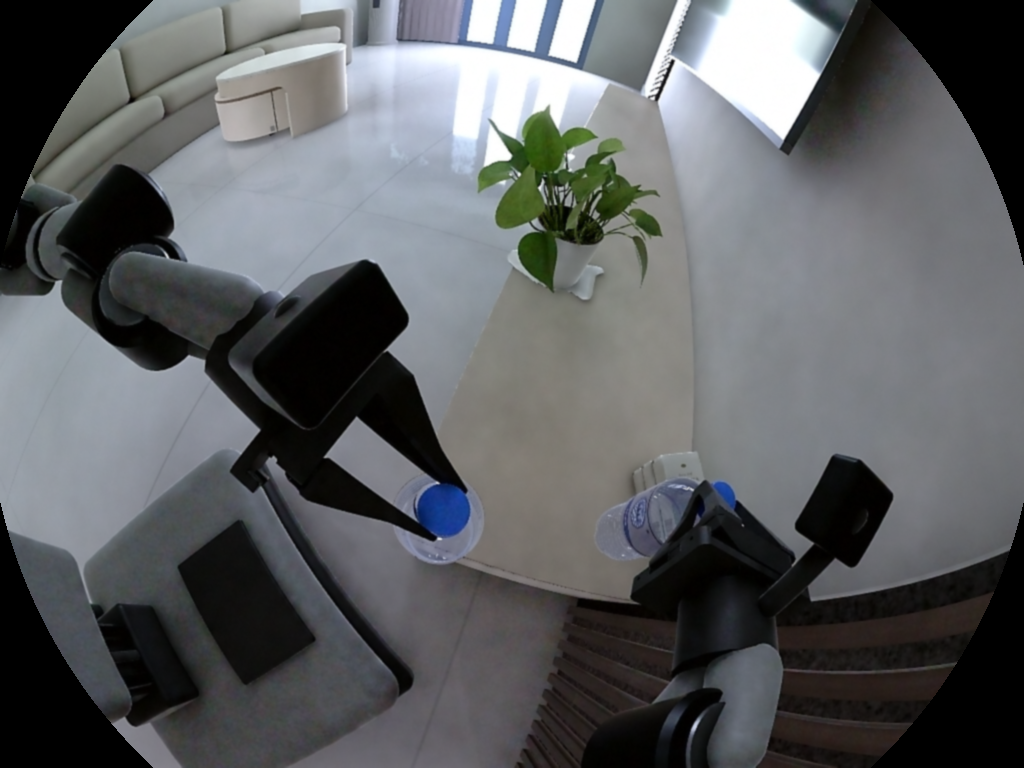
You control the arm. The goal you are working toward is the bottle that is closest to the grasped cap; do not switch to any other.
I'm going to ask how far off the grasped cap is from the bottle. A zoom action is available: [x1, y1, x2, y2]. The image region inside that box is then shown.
[390, 460, 490, 560]
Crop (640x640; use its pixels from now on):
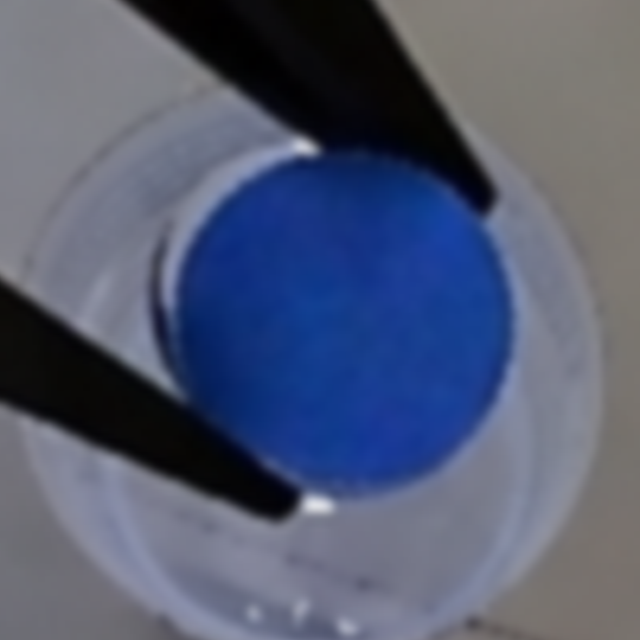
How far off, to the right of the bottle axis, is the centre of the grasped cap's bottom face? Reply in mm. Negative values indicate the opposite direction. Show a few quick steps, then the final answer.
Bottom at (337, 332), bottle at (302, 279)
Gap along the axis ≈ 6.1 mm
Pushed straight on, it lands at (337, 343)
Its miss has a component of 39.5 px right
Scale that way ≈ 11.07 px/mm
Offset = 39.5 / 11.07 = 3.6 mm
So: 3.6
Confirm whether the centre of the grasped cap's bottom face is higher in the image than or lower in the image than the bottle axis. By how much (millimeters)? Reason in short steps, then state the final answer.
Bottom at (337, 332), bottle at (302, 279)
Gap along the axis ≈ 6.1 mm
Pushed straight on, it lands at (337, 343)
Its miss has a component of 61.5 px toward the bottom of the picture
Scale that way ≈ 10.75 px/mm
Offset = 61.5 / 10.75 = 5.7 mm
So: 5.7 mm lower
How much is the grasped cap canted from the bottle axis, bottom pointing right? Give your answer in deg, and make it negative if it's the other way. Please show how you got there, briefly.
Bottom at (337, 332)
10 mm back along its center line: (344, 318)
If it were straight, that would be at (338, 314)
The difference has a component of 7.1 px right
At about 12.0 px/mm, that's 7.1 / 12.0 = 0.6 mm
Its tail end leans asin(0.6 / 10) = 3° that way, so its bottom points left
So: -3
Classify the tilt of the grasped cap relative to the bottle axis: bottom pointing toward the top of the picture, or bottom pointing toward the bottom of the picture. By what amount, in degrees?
2° up
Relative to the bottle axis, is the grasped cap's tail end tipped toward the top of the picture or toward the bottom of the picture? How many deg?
2° down
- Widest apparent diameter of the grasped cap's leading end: 339 px
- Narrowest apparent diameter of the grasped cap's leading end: 325 px
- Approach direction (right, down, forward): [-0.18, 0.49, 0.85]
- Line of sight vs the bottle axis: 10°
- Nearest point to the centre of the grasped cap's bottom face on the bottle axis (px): (301, 266)
